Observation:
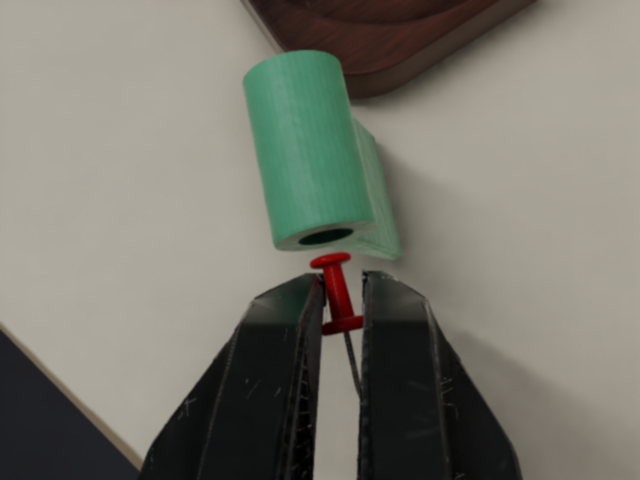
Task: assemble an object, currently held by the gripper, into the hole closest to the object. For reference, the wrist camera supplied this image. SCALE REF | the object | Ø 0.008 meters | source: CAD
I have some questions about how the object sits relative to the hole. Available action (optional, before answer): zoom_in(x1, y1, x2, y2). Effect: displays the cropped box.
zoom_in(230, 160, 470, 400)
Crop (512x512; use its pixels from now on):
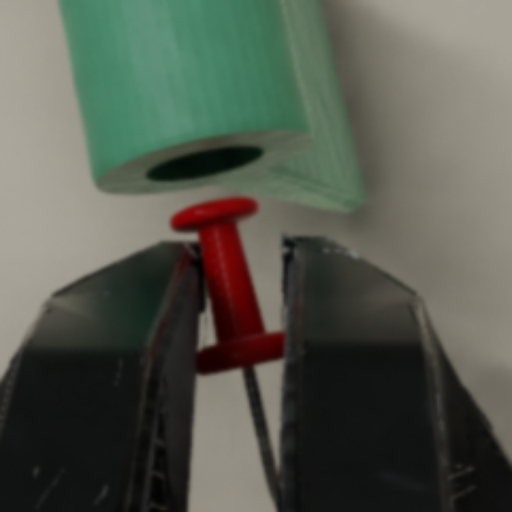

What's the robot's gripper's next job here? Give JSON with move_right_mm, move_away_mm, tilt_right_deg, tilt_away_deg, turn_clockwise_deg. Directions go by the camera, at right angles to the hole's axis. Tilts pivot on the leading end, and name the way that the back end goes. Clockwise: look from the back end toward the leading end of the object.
{"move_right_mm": 0.1, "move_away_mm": 2.3, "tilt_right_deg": 0, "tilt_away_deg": -4, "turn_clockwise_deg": 0}
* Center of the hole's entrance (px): (204, 164)
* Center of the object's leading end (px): (211, 201)
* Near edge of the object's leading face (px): (210, 195)
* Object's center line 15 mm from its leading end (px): (254, 395)
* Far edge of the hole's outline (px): (207, 176)
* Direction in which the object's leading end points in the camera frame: [-0.21, -0.97, 0.15]

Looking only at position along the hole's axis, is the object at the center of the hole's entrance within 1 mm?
No
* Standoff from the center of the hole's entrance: 3.4 mm
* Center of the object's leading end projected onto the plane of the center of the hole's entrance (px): (202, 158)
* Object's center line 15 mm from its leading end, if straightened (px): (252, 396)
